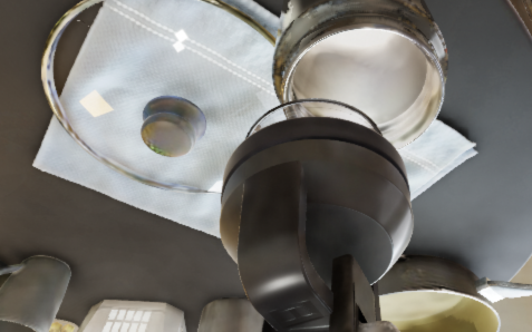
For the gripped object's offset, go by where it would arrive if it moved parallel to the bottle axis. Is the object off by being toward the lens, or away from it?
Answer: Away from the lens, 26 mm.
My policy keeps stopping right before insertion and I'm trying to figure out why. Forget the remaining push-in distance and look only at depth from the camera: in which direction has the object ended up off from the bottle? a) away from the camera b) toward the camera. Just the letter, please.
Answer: a
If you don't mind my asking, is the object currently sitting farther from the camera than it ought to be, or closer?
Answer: farther
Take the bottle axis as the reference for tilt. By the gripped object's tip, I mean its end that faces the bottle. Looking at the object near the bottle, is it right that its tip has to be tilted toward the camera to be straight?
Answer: Yes
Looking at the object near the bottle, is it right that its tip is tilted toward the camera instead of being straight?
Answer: No
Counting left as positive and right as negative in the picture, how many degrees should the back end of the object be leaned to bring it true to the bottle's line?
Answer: 2°
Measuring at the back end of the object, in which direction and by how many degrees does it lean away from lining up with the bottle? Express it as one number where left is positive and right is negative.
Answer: -2°
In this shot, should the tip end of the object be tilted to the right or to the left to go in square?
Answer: It should be tilted to the right.
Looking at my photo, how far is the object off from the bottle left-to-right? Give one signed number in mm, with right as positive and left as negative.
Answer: -24 mm
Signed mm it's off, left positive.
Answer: 24 mm
